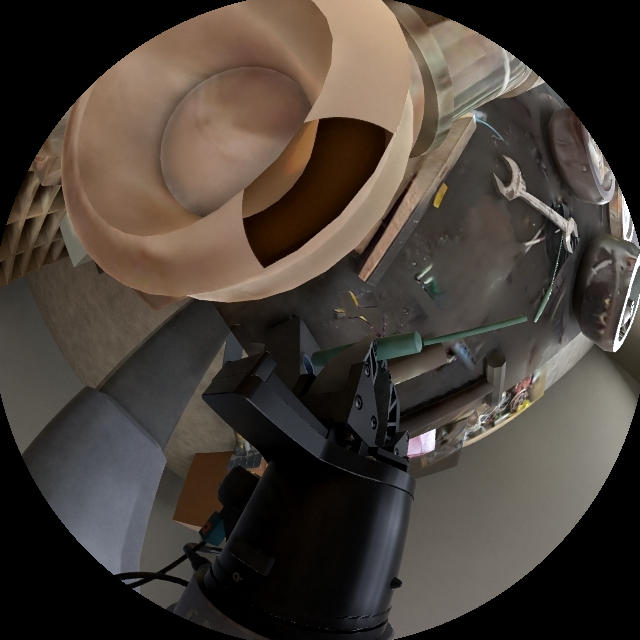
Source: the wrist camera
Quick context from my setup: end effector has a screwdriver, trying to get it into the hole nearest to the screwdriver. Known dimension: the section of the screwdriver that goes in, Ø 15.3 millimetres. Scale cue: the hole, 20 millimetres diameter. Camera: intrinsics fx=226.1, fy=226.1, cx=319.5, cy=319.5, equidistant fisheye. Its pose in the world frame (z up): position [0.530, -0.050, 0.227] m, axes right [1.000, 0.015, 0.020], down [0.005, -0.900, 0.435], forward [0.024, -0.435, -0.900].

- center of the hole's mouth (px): (308, 366)
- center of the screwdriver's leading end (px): (314, 359)
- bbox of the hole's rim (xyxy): [303, 356, 313, 377]
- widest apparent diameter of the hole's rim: 23 px
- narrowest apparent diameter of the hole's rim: 7 px
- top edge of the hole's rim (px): (304, 356)
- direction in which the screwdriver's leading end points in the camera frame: [-0.75, 0.23, 0.62]
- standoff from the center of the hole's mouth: 8 mm
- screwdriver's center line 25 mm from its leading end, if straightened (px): (340, 349)
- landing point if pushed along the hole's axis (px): (306, 362)
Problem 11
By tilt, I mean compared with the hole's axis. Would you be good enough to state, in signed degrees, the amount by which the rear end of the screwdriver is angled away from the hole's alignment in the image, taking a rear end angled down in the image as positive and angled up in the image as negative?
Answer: +9.9°
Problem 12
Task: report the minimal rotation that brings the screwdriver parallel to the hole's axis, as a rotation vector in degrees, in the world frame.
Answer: [-13, 25, -6]
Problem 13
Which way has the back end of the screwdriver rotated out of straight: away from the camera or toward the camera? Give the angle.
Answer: Toward the camera, 27.5°
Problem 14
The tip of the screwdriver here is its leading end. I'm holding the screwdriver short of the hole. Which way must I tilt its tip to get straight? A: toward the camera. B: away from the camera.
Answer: A
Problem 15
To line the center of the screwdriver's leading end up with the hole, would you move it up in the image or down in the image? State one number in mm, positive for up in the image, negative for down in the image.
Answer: -4
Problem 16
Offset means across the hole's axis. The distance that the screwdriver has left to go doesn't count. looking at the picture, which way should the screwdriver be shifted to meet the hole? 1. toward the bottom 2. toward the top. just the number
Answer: 1
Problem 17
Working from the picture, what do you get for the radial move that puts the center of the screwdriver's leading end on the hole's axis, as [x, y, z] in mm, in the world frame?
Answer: [2.2, -4.4, -0.3]
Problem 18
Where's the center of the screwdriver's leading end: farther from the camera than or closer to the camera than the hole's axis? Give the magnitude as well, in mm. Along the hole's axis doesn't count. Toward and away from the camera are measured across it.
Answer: Unclear from this view: somewhere between 9 mm closer and 5 mm farther. A closer look or another angle would help.
